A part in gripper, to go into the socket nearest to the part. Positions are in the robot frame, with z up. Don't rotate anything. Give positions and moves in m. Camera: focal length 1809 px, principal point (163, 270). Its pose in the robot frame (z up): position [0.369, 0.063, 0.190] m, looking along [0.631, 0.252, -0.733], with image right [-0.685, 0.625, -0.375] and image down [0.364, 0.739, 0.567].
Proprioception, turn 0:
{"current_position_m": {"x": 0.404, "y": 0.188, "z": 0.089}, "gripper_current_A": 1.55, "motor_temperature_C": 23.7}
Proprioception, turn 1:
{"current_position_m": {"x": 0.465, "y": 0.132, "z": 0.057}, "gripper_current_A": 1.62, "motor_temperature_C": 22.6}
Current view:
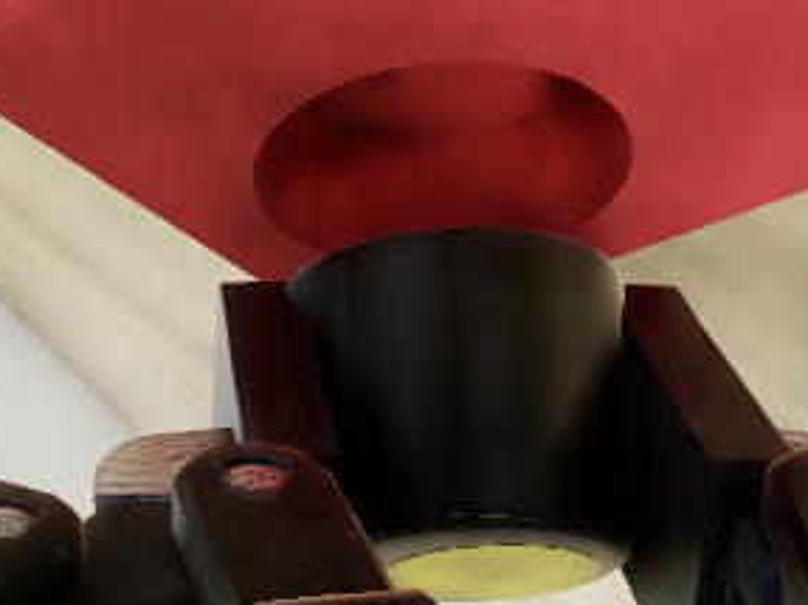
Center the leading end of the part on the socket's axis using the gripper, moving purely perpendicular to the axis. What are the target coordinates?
{"x": 0.460, "y": 0.126, "z": 0.061}
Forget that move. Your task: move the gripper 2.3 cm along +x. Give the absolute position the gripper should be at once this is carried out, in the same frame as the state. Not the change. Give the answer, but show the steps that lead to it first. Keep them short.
Now at {"x": 0.465, "y": 0.132, "z": 0.057}
Move by {"x": 0.023, "y": 0.000, "z": 0.000}
x: 0.465 + 0.023 = 0.488
y: 0.132 + 0.000 = 0.132
z: 0.057 + 0.000 = 0.057
Final answer: {"x": 0.488, "y": 0.132, "z": 0.057}
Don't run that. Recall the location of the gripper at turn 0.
{"x": 0.404, "y": 0.188, "z": 0.089}
